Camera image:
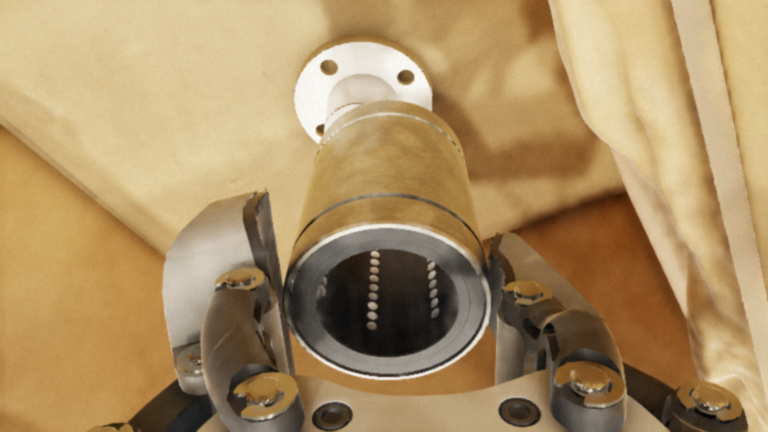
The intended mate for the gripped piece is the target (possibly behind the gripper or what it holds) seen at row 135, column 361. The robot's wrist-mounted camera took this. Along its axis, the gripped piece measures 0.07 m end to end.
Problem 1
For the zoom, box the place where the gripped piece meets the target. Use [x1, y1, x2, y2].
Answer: [240, 0, 670, 430]
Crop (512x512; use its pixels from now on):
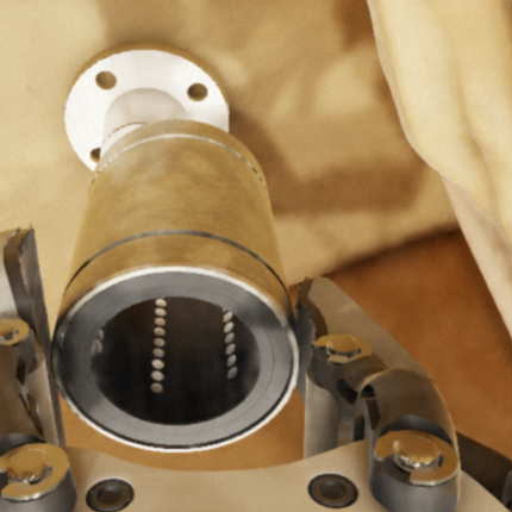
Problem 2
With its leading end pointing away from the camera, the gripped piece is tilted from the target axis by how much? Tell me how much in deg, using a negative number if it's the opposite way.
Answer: 11
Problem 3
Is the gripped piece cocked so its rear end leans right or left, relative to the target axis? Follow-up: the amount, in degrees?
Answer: Left, 1 deg
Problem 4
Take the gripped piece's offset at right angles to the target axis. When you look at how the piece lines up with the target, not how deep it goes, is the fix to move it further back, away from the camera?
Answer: Yes
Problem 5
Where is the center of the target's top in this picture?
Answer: (144, 161)
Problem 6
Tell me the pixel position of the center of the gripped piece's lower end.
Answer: (177, 202)
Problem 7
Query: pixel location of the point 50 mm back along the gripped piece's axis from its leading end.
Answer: (176, 308)
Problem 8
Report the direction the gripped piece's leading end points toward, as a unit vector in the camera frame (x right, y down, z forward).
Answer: [0.02, -0.55, 0.84]
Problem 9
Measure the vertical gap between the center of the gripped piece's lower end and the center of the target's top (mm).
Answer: 22.5 mm
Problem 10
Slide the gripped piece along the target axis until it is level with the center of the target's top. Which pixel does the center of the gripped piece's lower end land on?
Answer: (178, 156)
